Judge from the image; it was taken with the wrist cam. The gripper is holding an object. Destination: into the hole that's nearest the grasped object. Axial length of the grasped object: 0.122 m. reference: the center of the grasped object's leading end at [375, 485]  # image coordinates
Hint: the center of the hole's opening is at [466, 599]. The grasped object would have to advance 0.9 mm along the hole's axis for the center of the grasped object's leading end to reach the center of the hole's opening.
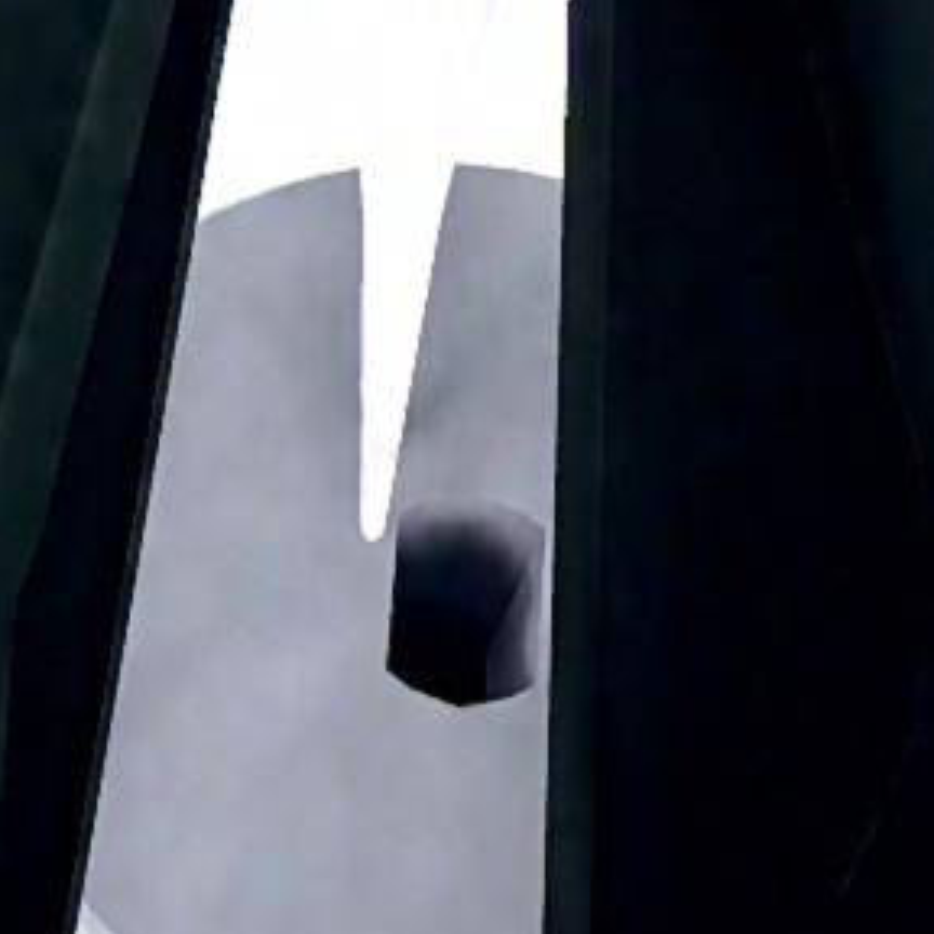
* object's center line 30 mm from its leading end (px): [416, 49]
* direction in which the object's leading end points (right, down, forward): [-0.15, 0.57, 0.81]
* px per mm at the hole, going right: 22.3
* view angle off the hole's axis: 20°
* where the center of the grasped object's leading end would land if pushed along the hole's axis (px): [372, 493]
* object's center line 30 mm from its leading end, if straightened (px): [468, 204]
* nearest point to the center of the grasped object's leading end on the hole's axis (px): [469, 593]
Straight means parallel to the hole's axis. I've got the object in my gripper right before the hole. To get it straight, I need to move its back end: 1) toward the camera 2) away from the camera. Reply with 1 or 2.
1
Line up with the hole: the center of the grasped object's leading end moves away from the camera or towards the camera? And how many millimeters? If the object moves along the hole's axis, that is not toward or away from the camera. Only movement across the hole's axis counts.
towards, 3 mm
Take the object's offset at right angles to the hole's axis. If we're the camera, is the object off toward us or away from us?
away from us
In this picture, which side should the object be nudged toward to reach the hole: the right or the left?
It should be nudged toward the right.
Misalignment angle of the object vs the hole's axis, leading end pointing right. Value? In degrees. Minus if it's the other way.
8
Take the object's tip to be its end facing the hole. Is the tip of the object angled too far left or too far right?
Too far right
